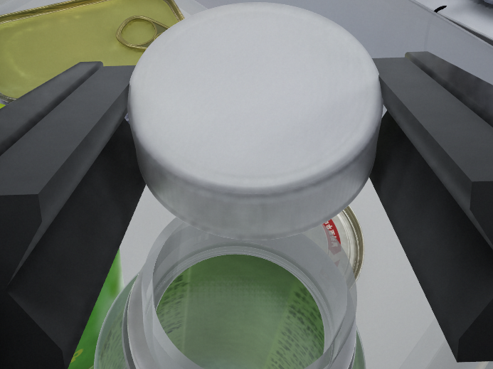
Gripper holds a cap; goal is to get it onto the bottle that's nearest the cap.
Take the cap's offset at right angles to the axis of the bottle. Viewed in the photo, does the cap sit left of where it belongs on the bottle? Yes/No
Yes

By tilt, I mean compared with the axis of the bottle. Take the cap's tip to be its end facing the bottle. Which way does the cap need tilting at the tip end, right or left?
Left

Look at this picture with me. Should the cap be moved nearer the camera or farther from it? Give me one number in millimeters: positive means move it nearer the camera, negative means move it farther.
+22.5 mm

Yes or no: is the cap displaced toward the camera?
No

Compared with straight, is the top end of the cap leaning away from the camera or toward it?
Toward

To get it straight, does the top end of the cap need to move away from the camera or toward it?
Away
